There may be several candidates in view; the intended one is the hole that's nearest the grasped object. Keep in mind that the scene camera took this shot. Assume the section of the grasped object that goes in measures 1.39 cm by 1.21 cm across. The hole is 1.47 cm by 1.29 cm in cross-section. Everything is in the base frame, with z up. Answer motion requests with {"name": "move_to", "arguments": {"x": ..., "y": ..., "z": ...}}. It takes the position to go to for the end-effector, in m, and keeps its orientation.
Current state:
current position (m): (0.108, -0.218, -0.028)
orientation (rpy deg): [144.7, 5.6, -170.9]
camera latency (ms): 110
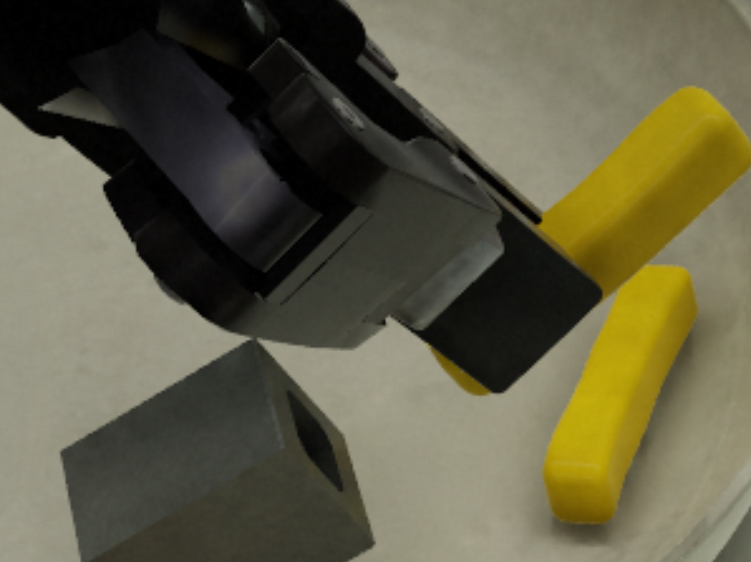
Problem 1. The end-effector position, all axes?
(0.108, -0.218, -0.028)
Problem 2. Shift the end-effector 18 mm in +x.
{"name": "move_to", "arguments": {"x": 0.126, "y": -0.218, "z": -0.028}}
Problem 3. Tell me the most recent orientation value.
[144.7, 5.6, -170.9]
